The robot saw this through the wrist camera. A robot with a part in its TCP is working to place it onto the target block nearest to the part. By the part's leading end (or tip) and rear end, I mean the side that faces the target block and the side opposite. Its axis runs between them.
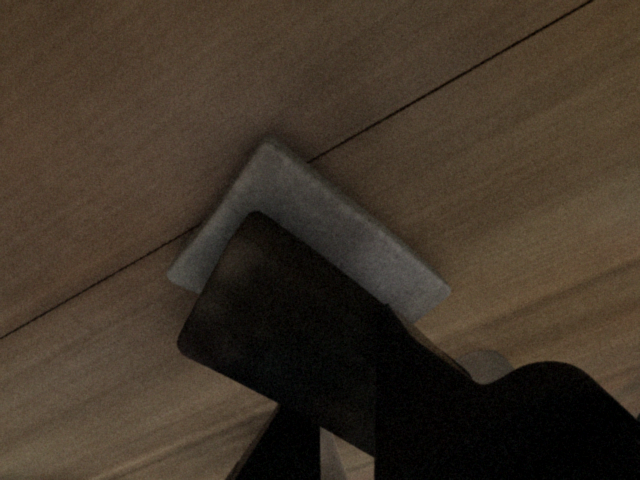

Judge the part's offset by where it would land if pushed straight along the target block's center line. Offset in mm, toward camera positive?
-19.0 mm
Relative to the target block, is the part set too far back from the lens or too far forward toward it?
Too far back from the lens, 19.0 mm.
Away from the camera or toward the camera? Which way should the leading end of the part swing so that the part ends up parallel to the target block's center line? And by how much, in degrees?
Toward, 10°
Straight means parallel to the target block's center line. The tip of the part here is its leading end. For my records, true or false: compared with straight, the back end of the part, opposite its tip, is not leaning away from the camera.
True
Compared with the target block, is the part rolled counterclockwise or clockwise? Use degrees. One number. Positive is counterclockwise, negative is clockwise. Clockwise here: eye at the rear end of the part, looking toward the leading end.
0
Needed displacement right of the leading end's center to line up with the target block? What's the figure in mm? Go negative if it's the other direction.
-4.2
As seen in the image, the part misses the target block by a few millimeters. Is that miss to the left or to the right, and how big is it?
To the right, 4.2 mm
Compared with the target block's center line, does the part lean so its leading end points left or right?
Right
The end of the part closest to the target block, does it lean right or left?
It leans right.
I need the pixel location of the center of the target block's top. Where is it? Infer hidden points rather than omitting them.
[325, 288]
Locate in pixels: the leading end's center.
[345, 337]
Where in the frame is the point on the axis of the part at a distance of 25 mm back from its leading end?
[351, 388]
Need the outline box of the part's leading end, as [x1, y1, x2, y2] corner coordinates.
[205, 217, 466, 421]
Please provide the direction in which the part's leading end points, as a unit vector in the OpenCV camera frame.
[0.00, -0.41, 0.91]
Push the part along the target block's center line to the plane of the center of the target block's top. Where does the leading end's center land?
[340, 314]
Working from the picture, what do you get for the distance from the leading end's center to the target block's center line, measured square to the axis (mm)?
19.5 mm
